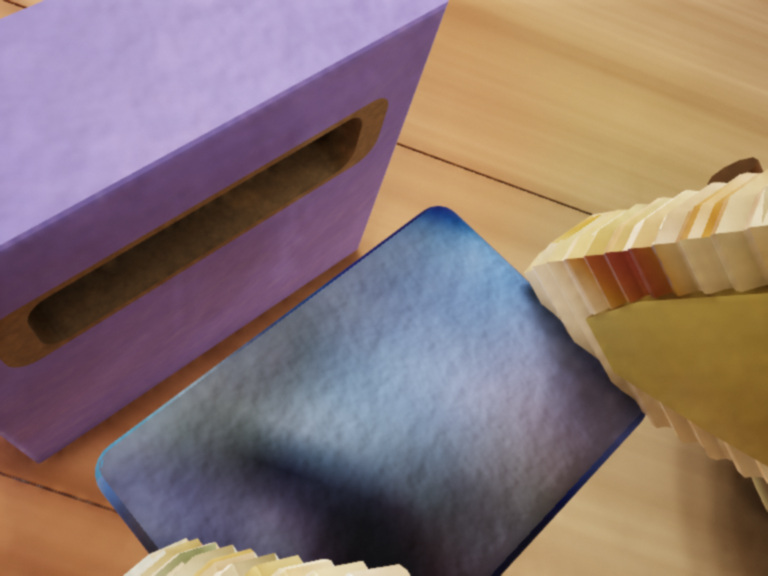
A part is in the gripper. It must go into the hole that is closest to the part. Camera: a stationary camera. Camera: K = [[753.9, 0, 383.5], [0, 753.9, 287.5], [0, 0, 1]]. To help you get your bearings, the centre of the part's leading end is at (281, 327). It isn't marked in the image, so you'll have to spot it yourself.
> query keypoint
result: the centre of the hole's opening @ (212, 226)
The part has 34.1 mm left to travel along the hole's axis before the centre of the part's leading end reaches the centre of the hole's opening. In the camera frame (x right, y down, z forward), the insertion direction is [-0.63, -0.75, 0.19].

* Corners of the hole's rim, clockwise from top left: (20, 313), (366, 110), (351, 163), (47, 351)
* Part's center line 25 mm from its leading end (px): (374, 428)
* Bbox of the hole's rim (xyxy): [20, 110, 366, 351]
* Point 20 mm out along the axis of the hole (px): (266, 293)
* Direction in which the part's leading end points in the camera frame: [-0.68, -0.69, 0.25]
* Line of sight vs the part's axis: 72°
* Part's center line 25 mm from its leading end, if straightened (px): (367, 436)
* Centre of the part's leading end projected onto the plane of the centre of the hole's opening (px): (172, 190)

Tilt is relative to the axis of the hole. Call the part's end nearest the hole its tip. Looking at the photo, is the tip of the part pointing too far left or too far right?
It's pointing too far left.

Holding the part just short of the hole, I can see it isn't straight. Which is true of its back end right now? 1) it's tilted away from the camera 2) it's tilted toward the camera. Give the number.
2

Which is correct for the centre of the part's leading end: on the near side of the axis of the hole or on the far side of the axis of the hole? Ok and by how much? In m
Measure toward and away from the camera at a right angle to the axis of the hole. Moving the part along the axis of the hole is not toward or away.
0.026 m to the near side

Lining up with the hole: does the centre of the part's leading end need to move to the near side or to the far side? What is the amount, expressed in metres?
0.026 m to the far side

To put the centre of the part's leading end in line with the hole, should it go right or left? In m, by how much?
0.002 m right
